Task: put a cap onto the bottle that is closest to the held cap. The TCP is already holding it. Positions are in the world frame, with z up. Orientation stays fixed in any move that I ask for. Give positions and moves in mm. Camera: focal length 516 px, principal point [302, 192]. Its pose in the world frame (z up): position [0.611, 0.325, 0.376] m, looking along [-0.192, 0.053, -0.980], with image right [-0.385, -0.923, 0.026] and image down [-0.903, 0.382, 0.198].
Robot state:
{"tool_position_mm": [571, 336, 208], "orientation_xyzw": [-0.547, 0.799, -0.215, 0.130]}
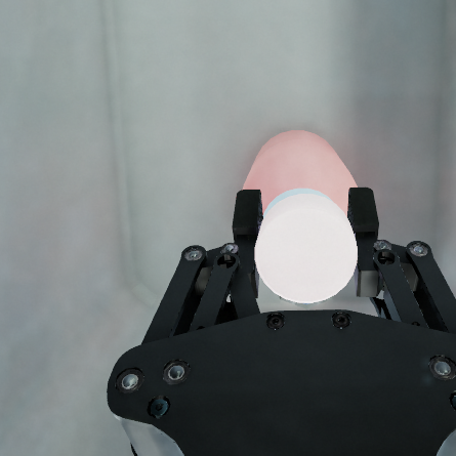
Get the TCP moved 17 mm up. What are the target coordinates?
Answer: [571, 336, 225]
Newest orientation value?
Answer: [-0.547, 0.799, -0.215, 0.130]
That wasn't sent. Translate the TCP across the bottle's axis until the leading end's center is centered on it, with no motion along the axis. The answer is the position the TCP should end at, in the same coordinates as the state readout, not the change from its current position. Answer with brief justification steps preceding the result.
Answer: Now at [571, 336, 208]
Move by [-12, 5, 0]
x: 571 - 12 = 559
y: 336 + 5 = 341
z: 208 + 0 = 208
So: [559, 341, 208]
